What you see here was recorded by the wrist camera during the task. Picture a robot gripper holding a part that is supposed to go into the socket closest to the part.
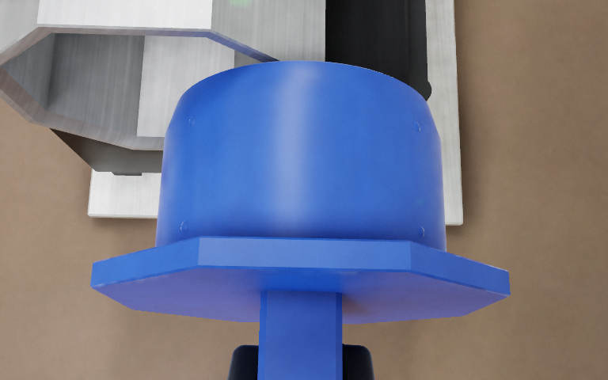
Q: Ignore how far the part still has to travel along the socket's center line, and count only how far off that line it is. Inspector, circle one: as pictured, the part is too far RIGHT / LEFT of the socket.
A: Right
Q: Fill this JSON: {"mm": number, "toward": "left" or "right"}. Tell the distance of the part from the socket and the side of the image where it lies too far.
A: {"mm": 25.7, "toward": "right"}
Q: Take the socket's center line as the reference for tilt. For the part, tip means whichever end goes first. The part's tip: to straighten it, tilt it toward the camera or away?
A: Toward, by 4°.
